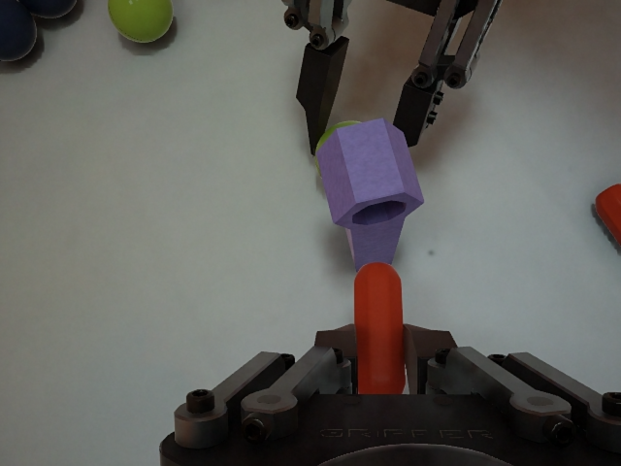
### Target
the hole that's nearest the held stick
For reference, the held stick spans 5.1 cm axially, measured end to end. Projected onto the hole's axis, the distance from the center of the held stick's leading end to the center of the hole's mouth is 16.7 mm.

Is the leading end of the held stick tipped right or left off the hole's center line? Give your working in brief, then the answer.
Leading end at (376, 268)
30 mm back along its center line: (378, 344)
If it were straight, that would be at (397, 344)
The difference has a component of 17.5 px left
At about 2.75 px/mm, that's 17.5 / 2.75 = 6.4 mm
Its rear end leans asin(6.4 / 30) = 12° that way, so its leading end points right
So: Right

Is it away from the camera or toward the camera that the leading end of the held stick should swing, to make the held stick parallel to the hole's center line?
Toward

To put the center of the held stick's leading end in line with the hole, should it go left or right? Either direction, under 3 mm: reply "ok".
Right

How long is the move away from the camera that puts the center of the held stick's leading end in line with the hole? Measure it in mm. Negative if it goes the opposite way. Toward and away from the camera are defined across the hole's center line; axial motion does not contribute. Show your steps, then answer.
Leading end at (376, 268), hole at (379, 213)
Gap along the axis ≈ 16.7 mm
Pushed straight in, it lands at (366, 228)
Its miss has a component of 11.2 px away from the camera
Scale that way ≈ 0.88 px/mm
Offset = 11.2 / 0.88 = 12.7 mm
So: -12.7
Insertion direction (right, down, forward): [-0.21, -0.92, 0.34]
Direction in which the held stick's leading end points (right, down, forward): [0.02, -0.90, 0.44]
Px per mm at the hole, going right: 2.7
